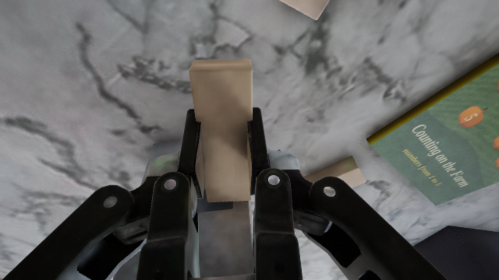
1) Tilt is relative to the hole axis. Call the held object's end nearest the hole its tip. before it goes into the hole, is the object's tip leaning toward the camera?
yes
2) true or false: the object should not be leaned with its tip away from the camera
false
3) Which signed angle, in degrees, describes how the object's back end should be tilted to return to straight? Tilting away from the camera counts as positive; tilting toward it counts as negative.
-7.5°
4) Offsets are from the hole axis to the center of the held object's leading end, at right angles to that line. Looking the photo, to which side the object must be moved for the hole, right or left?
Left
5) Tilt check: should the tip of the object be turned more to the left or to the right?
right
